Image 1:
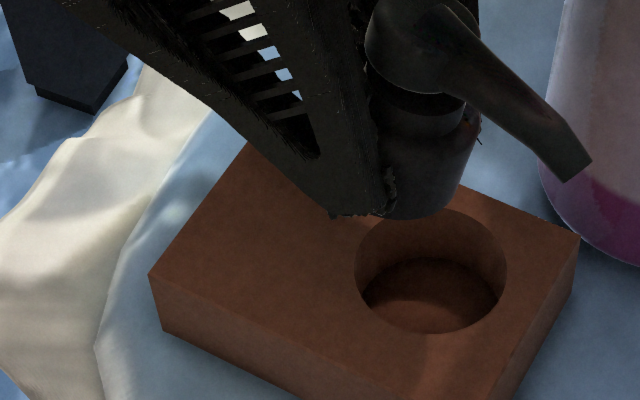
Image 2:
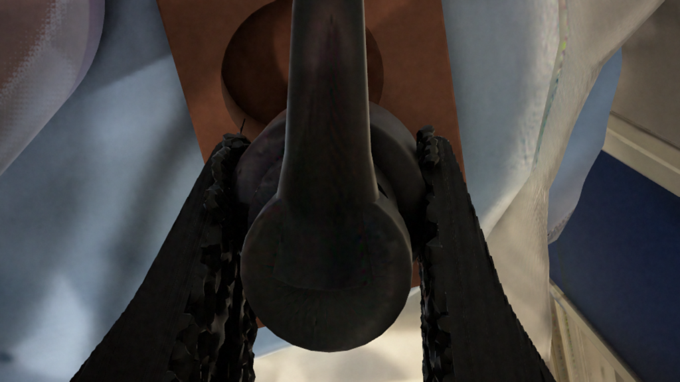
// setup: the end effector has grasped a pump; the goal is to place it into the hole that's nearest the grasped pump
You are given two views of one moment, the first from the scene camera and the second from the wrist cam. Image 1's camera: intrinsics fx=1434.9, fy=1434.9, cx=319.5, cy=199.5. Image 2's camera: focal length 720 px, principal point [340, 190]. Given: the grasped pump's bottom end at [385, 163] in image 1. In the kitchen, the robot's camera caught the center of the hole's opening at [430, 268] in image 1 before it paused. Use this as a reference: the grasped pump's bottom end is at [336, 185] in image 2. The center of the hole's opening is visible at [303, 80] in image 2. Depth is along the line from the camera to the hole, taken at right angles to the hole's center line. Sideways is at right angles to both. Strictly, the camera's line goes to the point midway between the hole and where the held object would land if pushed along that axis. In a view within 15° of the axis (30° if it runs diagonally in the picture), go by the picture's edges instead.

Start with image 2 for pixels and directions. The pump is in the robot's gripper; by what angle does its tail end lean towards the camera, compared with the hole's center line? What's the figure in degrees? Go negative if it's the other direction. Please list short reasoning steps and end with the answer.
Leading end at [336, 185]
30 mm back along its center line: [318, 241]
If it were straight, that would be at [373, 268]
The difference has a component of 44.0 px nearer to the camera
At about 6.74 px/mm, that's 44.0 / 6.74 = 6.5 mm
Its tail end leans asin(6.5 / 30) = 13° that way, so its leading end points further from the camera
Final answer: 13
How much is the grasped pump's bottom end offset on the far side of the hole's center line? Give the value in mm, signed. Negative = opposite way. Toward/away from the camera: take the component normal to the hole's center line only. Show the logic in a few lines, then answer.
Image 2: leading end at [336, 185], hole at [303, 80]
Image 1: leading end at [385, 163], hole at [430, 268]
Let g be the gap along the axis, d the offset away from image 2's camera, and s the offset to the right in image 2
s ≈ -2.7 mm
In image 2 it looks 18.1 mm out along the axis: 0.26 g + 0.97 d + 0.03 s = 18.1
In image 1 it looks 21.3 mm out along the axis: 0.54 g + 0.21 d - 0.81 s = 21.3
Solving: g = 31.4 mm, d = 10.3 mm
Final answer: 10.3
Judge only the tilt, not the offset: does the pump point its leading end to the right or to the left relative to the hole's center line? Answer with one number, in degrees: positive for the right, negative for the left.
9
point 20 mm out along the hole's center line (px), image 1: [431, 216]
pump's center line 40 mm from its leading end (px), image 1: [438, 19]
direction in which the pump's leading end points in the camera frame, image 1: [-0.21, 0.64, 0.74]
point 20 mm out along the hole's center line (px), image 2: [317, 107]
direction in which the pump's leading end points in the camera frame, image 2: [0.07, -0.25, 0.97]
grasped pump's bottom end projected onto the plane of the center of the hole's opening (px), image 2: [312, 131]
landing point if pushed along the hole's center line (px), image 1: [387, 247]
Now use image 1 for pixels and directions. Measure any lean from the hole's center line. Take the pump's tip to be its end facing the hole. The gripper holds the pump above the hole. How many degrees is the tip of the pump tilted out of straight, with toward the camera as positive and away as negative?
+6°
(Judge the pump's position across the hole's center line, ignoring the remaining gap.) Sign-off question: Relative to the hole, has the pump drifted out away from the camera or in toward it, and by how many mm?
Out away from the camera, 5.5 mm
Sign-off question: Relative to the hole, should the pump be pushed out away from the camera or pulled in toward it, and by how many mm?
In toward the camera, 5.5 mm
